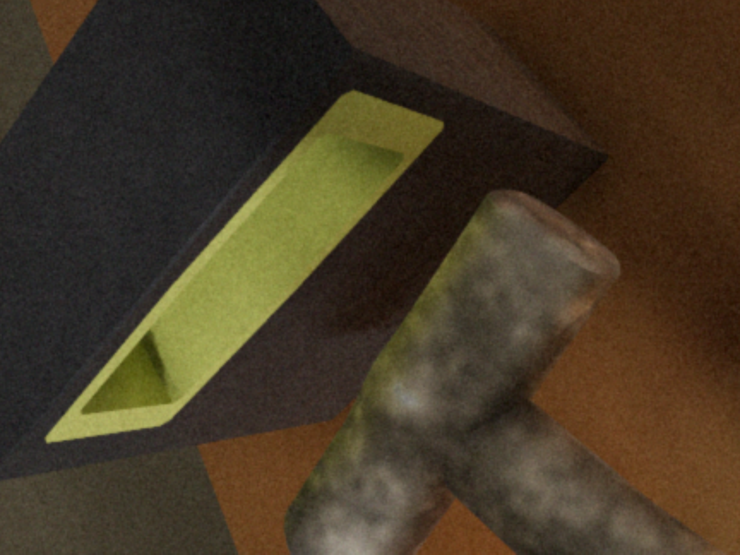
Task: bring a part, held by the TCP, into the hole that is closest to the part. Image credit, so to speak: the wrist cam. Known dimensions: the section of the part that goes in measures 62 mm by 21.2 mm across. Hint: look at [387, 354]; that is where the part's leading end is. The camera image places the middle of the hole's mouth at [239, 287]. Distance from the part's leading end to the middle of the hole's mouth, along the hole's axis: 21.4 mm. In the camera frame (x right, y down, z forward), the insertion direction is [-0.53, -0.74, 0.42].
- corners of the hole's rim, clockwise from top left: [320, 130], [411, 155], [179, 402], [73, 415]
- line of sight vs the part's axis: 72°
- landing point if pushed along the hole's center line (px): [317, 247]
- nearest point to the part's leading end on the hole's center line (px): [306, 400]

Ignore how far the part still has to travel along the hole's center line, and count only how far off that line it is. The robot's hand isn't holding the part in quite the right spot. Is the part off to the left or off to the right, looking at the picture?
It's off to the right.

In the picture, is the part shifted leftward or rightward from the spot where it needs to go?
It's shifted rightward.

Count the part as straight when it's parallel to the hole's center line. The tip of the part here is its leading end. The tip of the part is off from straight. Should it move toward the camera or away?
toward

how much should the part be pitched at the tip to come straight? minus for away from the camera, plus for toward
+2°

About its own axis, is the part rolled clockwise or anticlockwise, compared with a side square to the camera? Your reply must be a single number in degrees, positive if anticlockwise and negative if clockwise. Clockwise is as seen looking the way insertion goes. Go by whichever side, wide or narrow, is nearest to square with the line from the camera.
24

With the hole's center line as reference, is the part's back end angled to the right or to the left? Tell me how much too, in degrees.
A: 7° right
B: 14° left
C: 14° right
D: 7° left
C

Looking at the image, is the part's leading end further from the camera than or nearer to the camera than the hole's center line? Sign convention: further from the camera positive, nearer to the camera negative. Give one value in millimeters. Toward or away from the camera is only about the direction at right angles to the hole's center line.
2.7

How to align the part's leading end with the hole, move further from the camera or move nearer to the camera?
nearer
